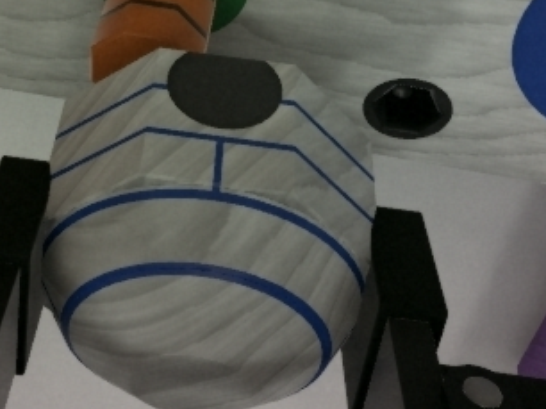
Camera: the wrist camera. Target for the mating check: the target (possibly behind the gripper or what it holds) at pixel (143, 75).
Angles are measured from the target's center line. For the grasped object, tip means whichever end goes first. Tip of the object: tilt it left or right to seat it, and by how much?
Right by 3.8°

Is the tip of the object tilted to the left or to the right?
The tip is tilted to the left.

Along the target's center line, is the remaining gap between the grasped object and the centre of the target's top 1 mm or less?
no

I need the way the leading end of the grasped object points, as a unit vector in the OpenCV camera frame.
[0.12, -0.65, 0.75]

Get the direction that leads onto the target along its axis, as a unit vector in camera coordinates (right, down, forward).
[0.18, -0.64, 0.75]

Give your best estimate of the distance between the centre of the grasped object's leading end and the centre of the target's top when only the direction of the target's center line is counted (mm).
9.3 mm

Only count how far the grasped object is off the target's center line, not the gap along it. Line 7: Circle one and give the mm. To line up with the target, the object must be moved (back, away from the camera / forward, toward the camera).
Forward, toward the camera, 2.8 mm

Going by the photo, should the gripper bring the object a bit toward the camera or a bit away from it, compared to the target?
A bit toward the camera, 2.8 mm.

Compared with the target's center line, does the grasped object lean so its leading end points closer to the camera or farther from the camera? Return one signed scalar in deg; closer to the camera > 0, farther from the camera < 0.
0.2

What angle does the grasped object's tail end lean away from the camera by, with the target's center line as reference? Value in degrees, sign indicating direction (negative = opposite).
0.2

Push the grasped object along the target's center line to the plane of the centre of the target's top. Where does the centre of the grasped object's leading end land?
(219, 107)

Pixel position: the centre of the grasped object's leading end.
(210, 159)

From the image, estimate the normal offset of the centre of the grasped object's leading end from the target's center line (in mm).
11.3 mm
